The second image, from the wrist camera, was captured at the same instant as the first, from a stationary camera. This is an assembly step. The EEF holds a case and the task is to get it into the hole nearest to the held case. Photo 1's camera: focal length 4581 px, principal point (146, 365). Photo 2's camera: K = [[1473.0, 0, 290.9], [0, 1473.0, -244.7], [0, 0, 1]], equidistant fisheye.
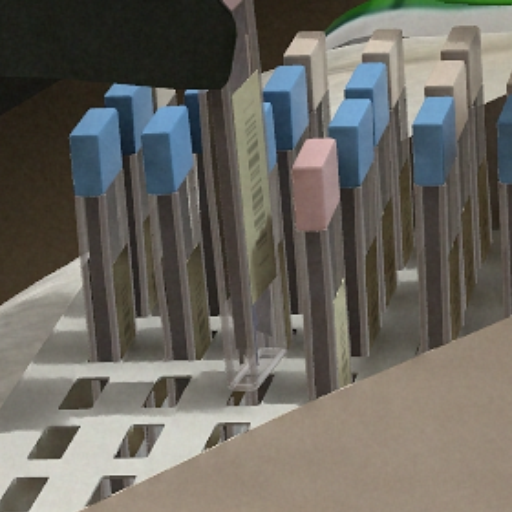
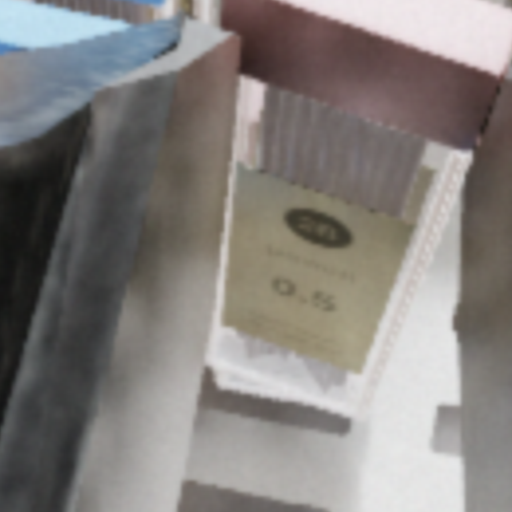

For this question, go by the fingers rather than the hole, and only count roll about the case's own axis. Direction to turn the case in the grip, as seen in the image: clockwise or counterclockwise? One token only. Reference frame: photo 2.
counterclockwise

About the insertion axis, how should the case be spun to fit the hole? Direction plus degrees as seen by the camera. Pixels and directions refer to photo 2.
CCW 8°

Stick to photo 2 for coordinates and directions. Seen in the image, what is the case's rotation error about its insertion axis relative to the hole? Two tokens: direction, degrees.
clockwise 8

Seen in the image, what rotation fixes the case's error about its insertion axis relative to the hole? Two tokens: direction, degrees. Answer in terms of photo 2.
anticlockwise 8

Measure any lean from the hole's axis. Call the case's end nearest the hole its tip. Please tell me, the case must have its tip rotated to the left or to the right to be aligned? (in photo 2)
To the right.

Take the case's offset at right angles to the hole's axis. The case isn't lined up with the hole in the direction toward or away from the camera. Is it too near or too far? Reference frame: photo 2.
Too far

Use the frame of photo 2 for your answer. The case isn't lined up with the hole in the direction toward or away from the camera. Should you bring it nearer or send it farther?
Nearer

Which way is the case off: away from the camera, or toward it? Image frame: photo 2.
away

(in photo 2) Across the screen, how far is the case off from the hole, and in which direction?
2 mm to the right
